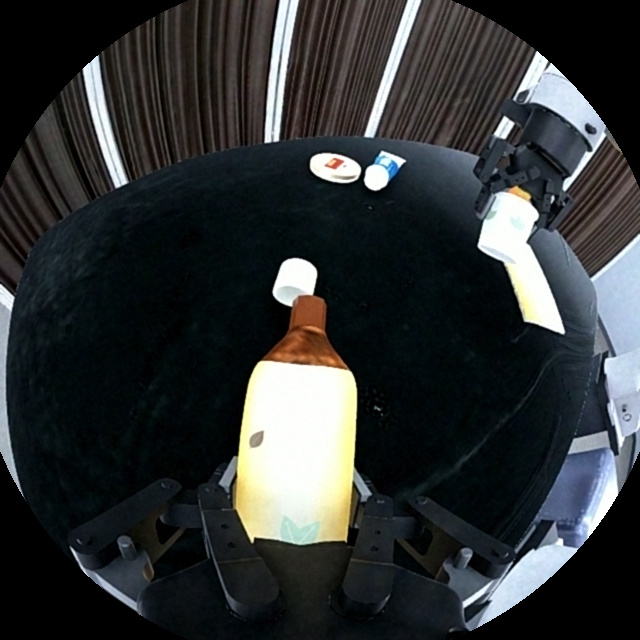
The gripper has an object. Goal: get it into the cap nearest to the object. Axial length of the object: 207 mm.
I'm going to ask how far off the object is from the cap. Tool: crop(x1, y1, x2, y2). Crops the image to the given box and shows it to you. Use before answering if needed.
crop(260, 240, 420, 400)
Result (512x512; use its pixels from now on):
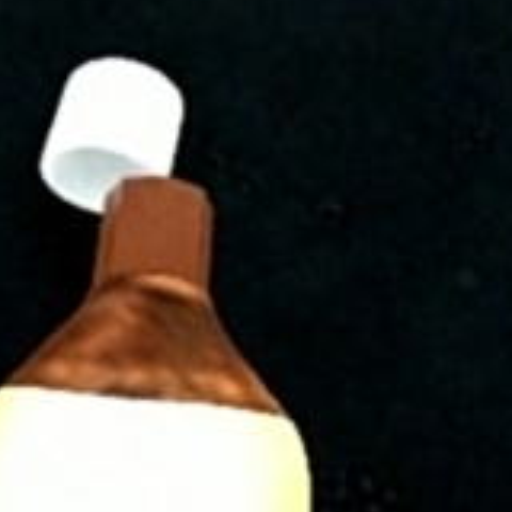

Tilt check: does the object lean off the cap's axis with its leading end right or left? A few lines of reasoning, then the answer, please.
Leading end at (159, 202)
50 mm back along its center line: (136, 432)
If it were straight, that would be at (111, 425)
The difference has a component of 26.5 px right
At about 5.29 px/mm, that's 26.5 / 5.29 = 5.0 mm
Its tail end leans asin(5.0 / 50) = 6° that way, so its leading end points left
Answer: left

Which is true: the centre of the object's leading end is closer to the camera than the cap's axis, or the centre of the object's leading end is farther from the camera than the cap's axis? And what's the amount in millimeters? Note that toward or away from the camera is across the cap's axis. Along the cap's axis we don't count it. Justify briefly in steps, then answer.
Leading end at (159, 202), cap at (101, 180)
Gap along the axis ≈ 7.0 mm
Pushed straight in, it lands at (165, 176)
Its miss has a component of 18.9 px closer to the camera
Scale that way ≈ 2.47 px/mm
Offset = 18.9 / 2.47 = 7.7 mm
Answer: closer, 7.7 mm

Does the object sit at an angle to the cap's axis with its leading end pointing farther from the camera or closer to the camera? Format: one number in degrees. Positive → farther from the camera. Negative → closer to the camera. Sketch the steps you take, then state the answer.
If it were straight, the object would be seen about 58° from end-on
It's seen about 61° from end-on
Its tail end leans 61 - 58 = 3° farther from the camera, so its leading end points closer to the camera
Answer: -3
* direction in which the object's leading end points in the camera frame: [0.07, -0.90, 0.43]
